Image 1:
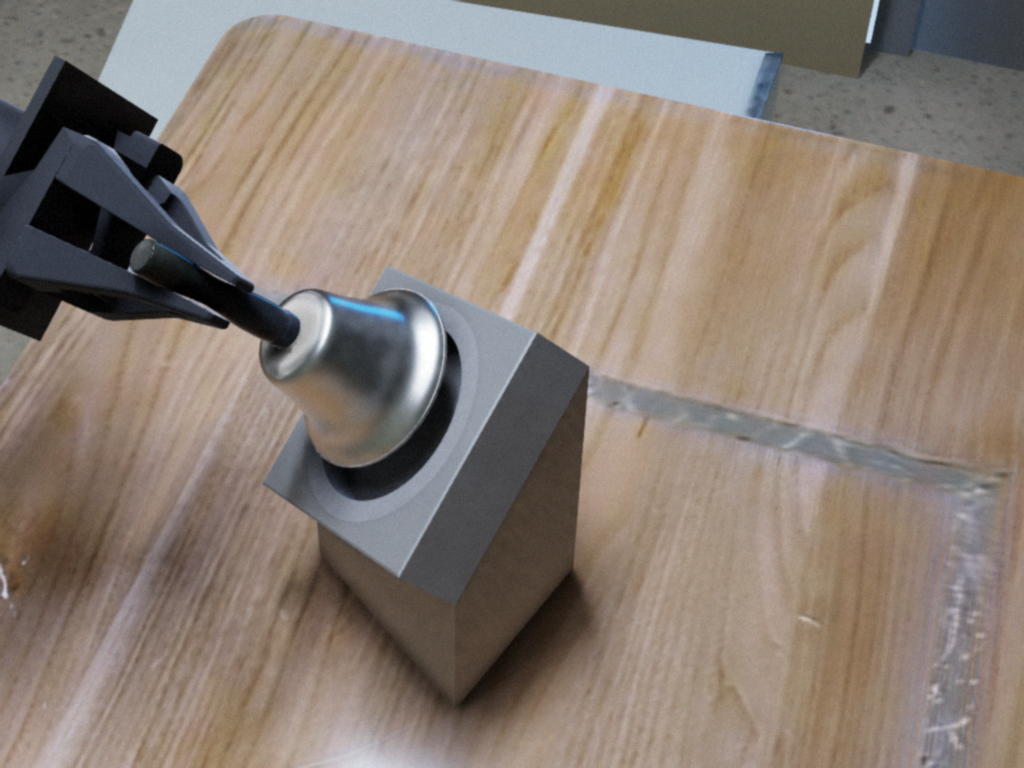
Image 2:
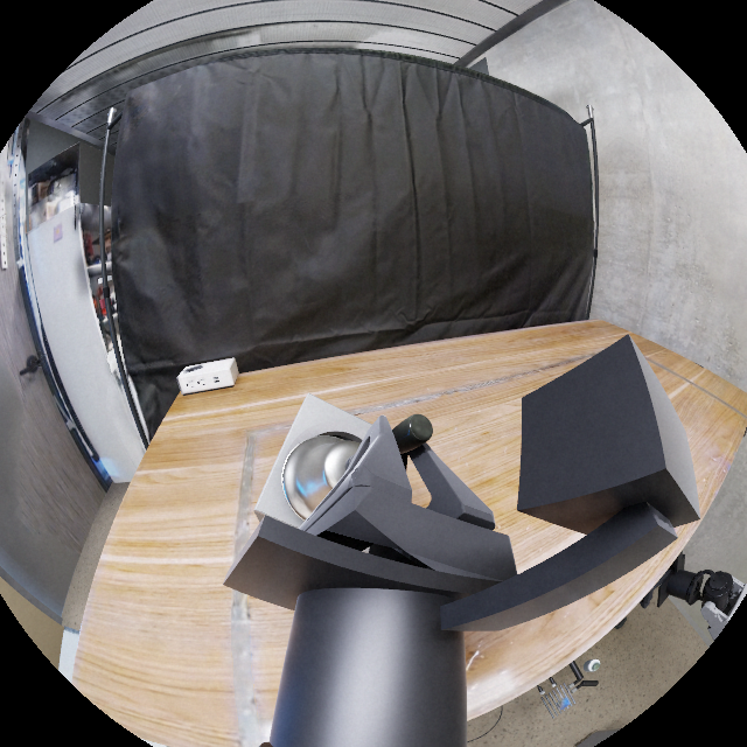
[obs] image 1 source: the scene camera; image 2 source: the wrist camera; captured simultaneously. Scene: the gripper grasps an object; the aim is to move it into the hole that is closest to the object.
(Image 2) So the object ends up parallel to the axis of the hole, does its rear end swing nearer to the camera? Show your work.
If it were straight, the object would be seen about 17° from end-on
It's seen about 22° from end-on
Its rear end leans 22 - 17 = 5° further from the camera, so its leading end points nearer to the camera
=> yes
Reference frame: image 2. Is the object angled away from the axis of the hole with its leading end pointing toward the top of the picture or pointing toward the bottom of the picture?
down
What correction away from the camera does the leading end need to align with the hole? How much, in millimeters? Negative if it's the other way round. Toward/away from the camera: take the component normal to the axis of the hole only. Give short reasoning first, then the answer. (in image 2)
Image 2: leading end at x=329, y=481, hole at x=340, y=476
Image 1: leading end at x=376, y=378, hole at x=389, y=409
Let g be the gap along the axis, d the offset away from image 2's camera, and s the offset downward in image 2
s ≈ 0.6 mm
In image 2 it looks -10.0 mm out along the axis: 0.34 g + 0.94 d = -10.0
In image 1 it looks 11.3 mm out along the axis: 0.81 g - 0.43 d + 0.4 s = 11.3
Solving: g = 6.7 mm, d = -13.1 mm
=> 13.1
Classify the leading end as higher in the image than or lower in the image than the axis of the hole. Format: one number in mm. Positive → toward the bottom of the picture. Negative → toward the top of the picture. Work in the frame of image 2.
0.6
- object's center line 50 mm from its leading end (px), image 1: x=289, y=332
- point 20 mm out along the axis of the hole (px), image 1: x=354, y=390
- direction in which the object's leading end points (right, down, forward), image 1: [0.63, 0.36, 0.69]
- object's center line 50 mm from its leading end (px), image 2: x=354, y=467
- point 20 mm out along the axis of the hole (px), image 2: x=348, y=472
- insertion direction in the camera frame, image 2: [-0.40, 0.45, 0.80]
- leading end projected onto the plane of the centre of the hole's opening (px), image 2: x=327, y=482
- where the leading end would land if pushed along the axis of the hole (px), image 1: x=387, y=384
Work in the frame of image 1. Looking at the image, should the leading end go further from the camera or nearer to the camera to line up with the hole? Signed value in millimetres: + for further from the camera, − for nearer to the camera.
-10.0
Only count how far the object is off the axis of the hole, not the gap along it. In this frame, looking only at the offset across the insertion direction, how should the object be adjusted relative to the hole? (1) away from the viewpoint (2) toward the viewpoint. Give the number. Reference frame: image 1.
2
